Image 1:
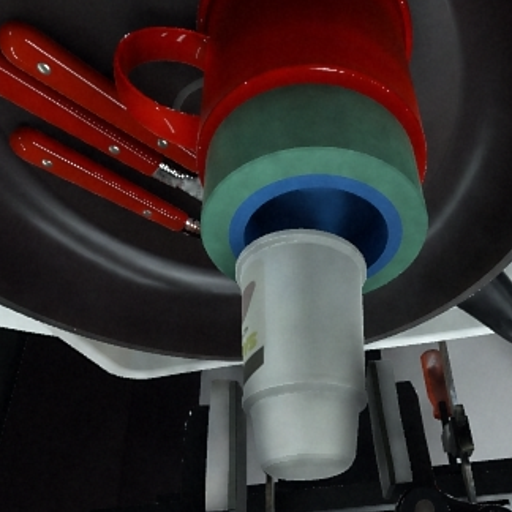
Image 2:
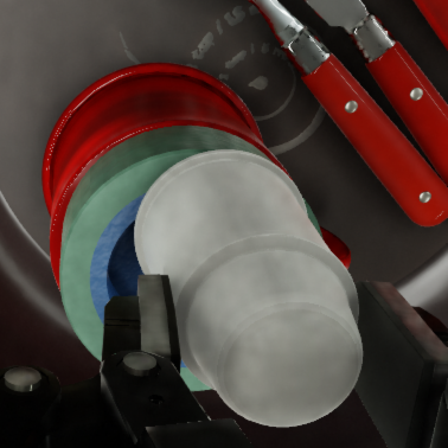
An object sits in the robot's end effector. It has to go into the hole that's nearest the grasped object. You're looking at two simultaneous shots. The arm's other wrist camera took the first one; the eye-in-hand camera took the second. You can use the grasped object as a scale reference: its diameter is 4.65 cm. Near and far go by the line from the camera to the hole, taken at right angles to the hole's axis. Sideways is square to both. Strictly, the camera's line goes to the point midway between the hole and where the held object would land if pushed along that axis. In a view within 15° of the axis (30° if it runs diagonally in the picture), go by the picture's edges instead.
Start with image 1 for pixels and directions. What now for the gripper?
Move the object 0.6 cm to the right and 1.5 cm toward the viewer. Then guide it straight in.
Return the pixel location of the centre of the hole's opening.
(317, 242)
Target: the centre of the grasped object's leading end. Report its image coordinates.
(302, 272)
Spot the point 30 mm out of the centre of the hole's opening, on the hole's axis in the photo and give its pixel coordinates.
(322, 319)
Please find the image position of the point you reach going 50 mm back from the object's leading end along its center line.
(305, 403)
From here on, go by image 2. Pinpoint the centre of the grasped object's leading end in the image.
(219, 232)
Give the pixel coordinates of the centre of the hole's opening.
(192, 278)
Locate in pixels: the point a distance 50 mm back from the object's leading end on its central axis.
(264, 318)
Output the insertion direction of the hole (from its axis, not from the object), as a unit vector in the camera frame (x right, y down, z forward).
[0.02, -0.35, 0.94]
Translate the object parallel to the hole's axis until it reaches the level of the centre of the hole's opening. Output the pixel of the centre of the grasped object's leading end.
(218, 230)
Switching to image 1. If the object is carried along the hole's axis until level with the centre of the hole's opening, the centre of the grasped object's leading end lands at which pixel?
(301, 270)
